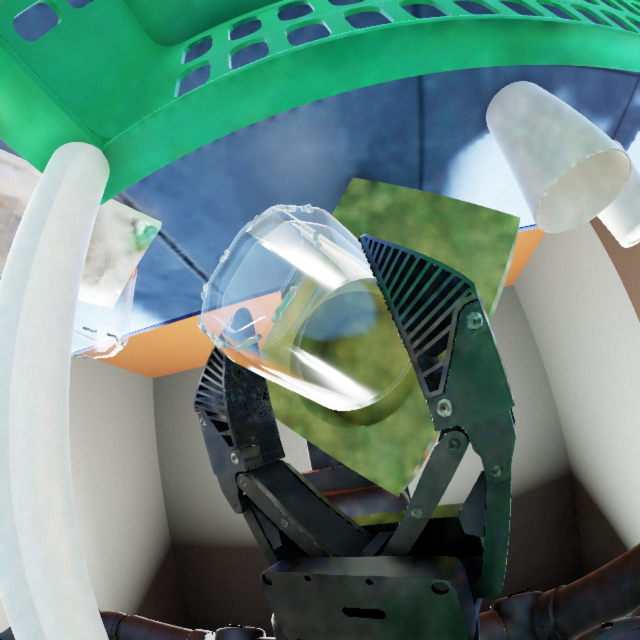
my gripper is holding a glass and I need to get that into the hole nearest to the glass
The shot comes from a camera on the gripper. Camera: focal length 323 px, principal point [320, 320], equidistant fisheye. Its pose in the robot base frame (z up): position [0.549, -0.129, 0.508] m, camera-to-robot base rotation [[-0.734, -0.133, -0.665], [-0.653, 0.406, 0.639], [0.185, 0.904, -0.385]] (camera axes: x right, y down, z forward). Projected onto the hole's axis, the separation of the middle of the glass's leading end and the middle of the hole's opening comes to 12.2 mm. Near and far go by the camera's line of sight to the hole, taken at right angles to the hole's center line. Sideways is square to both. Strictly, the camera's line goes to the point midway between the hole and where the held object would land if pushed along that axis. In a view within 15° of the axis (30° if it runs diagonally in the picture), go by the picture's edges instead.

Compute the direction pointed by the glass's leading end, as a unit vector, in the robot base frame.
[-0.96, 0.21, 0.20]
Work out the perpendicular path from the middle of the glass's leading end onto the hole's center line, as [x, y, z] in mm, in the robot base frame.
[2.6, 6.2, 6.0]
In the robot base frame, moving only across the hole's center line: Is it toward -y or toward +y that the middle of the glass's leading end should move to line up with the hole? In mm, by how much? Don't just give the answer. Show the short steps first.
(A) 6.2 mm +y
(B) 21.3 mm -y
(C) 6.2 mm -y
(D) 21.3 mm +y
Move toward the bottom of the picture ≈ 9.0 mm, along [0.28, 0.67, 0.69]
Move away from the viewer ≈ 0.2 mm, along [0.27, 0.64, -0.72]
y: 9.0 × 0.67 + 0.2 × 0.64 = 6.2 mm
Final answer: A
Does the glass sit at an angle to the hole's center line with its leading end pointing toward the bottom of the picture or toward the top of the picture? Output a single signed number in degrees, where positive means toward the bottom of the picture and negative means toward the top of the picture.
1
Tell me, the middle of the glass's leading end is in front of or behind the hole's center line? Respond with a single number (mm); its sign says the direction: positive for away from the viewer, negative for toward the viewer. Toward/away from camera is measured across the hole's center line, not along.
-0.2
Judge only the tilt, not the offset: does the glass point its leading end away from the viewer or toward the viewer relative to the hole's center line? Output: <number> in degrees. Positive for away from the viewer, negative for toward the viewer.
-15
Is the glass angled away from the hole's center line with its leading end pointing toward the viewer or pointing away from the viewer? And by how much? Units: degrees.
Toward, 15°
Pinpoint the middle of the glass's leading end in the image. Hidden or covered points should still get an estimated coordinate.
[352, 338]
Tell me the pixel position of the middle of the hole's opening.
[351, 357]
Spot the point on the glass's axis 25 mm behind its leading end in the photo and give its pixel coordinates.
[322, 318]
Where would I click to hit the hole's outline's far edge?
[300, 326]
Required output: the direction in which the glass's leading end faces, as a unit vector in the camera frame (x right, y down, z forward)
[0.60, 0.40, 0.69]
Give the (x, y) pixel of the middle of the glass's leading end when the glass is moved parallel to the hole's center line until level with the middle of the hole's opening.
[359, 343]
